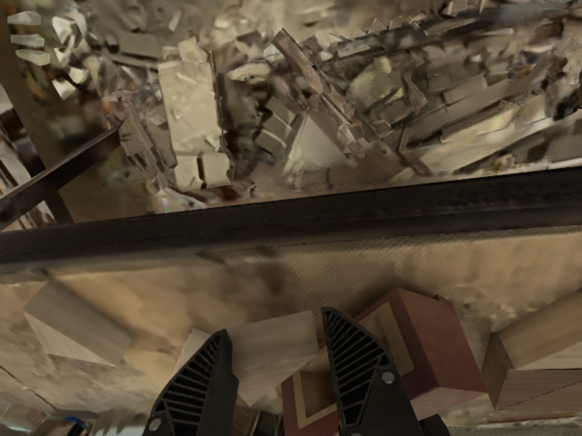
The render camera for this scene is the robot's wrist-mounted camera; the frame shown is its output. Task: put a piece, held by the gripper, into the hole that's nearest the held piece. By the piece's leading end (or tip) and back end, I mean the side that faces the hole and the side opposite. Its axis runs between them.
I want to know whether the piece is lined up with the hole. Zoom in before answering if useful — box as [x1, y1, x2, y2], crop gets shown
[170, 186, 420, 436]
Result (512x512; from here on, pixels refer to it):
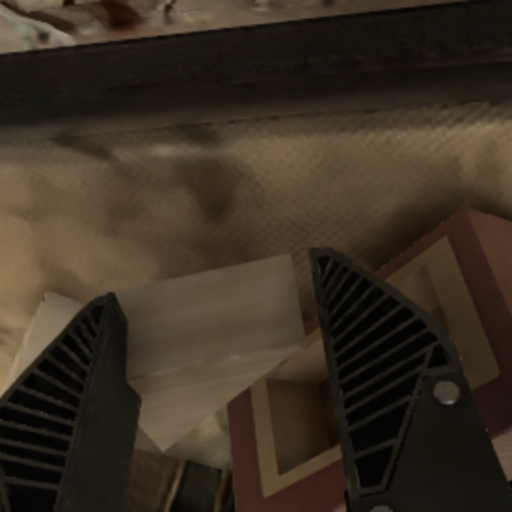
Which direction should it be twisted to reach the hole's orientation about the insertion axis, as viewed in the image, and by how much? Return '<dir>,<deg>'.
clockwise,2
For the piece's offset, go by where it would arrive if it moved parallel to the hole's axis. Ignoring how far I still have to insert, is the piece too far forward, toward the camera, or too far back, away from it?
It's too far back.
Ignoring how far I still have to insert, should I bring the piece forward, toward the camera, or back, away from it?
I should bring it forward.
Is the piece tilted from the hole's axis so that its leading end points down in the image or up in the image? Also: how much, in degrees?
2° down
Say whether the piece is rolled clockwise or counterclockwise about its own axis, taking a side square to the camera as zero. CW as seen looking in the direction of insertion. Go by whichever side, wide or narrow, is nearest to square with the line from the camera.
Counterclockwise
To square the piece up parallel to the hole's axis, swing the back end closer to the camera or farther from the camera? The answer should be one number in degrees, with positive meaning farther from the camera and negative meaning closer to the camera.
0
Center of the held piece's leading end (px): x=223, y=358
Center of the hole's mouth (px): x=348, y=376
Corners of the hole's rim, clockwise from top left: x=265, y=377, x=426, y=263, x=465, y=375, x=278, y=476
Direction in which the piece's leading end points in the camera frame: [0.83, 0.35, 0.43]
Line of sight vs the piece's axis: 60°
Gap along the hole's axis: 27.1 mm
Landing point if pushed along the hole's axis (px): x=301, y=368
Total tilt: 2°
